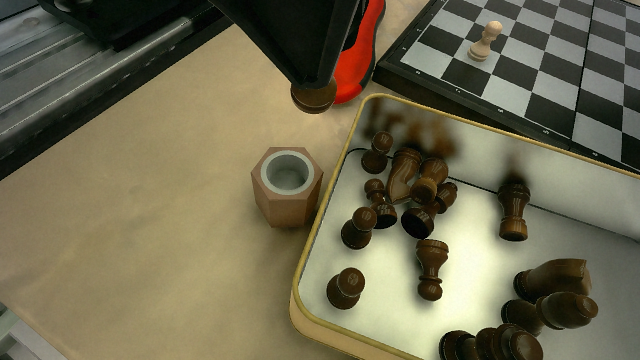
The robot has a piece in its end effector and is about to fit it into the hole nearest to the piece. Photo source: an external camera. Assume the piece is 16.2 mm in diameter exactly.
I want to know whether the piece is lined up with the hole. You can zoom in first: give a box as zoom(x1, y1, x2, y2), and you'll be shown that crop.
zoom(200, 60, 380, 240)
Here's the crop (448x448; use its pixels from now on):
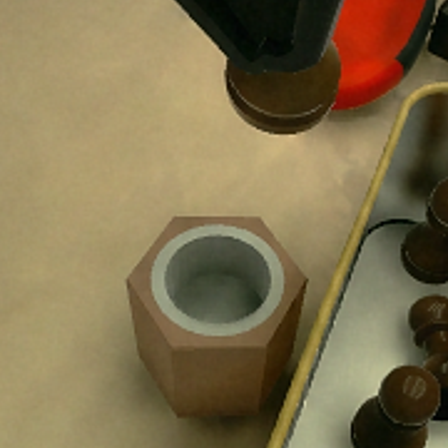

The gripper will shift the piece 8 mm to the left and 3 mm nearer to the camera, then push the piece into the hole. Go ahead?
Not yet. Tilt the piece's top 12° further from the camera, pivoting on its lower end. Then make that move, and slide it straight in.
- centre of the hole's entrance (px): x=218, y=277
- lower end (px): x=280, y=91
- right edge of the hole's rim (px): x=271, y=281
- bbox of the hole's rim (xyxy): [164, 235, 270, 323]
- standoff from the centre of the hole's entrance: 47 mm
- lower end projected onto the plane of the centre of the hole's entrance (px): x=260, y=269
